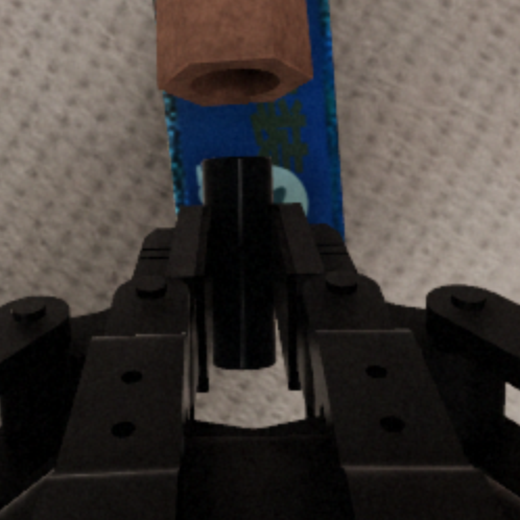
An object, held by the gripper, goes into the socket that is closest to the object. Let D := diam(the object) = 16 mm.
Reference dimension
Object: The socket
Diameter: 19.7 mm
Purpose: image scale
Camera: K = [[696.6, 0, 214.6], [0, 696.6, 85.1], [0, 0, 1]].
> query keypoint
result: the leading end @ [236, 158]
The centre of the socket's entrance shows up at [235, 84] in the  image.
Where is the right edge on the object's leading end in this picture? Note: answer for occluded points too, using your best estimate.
[272, 157]
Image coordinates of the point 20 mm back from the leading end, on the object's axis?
[240, 249]
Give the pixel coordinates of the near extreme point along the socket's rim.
[234, 68]
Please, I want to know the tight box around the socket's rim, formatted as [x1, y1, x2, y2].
[189, 68, 280, 98]
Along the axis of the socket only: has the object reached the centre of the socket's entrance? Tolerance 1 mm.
No
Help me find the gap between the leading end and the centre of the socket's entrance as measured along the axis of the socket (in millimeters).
14 mm
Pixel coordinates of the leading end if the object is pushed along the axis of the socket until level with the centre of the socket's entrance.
[233, 99]
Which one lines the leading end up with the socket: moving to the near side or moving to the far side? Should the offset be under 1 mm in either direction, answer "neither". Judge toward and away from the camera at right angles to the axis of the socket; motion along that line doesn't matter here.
Near side
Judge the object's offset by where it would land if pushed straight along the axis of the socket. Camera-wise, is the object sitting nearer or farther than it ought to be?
farther
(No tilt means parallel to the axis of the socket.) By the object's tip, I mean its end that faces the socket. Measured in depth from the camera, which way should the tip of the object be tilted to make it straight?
Away from the camera
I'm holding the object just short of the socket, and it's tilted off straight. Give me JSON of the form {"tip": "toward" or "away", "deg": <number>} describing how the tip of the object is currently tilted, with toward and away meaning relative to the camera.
{"tip": "toward", "deg": 9}
